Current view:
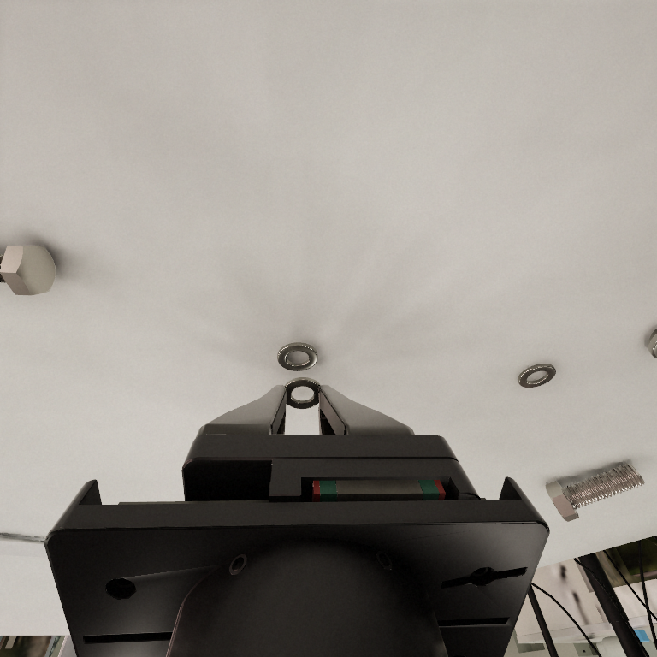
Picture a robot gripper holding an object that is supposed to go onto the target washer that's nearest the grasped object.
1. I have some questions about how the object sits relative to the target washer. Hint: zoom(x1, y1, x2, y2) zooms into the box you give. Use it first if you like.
zoom(260, 320, 380, 440)
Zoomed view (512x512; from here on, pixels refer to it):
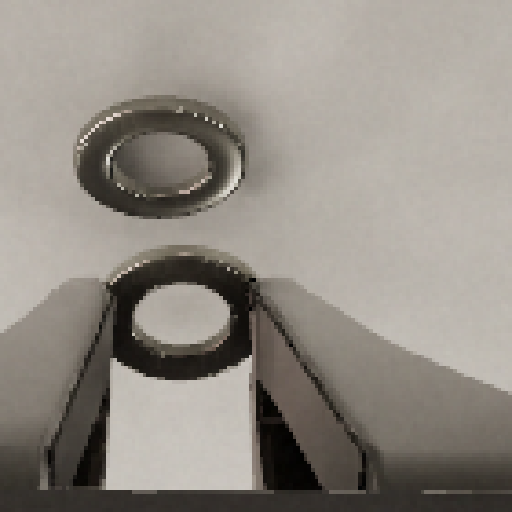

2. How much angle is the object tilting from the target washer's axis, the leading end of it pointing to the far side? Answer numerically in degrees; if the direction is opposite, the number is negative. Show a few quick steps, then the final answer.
If it were straight, the object would be seen about 55° from end-on
It's seen about 44° from end-on
Its rear end leans 55 - 44 = 11° to the near side, so its leading end points to the far side
Answer: +11

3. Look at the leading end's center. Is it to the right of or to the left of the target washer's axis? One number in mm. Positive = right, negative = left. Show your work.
Leading end at (182, 309), target washer at (161, 167)
Gap along the axis ≈ 11.5 mm
Pushed straight on, it lands at (180, 227)
Its miss has a component of 18.6 px right
Scale that way ≈ 8.74 px/mm
Offset = 18.6 / 8.74 = 2.1 mm
Answer: +2.1

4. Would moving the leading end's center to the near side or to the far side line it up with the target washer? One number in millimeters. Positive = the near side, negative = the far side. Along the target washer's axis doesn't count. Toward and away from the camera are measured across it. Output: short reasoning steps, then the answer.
Leading end at (182, 309), target washer at (161, 167)
Gap along the axis ≈ 11.5 mm
Pushed straight on, it lands at (180, 227)
Its miss has a component of 61.0 px to the far side
Scale that way ≈ 5.54 px/mm
Offset = 61.0 / 5.54 = 11.0 mm
Answer: +11.0

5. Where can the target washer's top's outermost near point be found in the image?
(159, 107)

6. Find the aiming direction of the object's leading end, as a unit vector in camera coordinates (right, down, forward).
[-0.06, -0.56, 0.82]

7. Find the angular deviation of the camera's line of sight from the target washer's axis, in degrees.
50

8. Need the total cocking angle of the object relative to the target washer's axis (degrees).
11
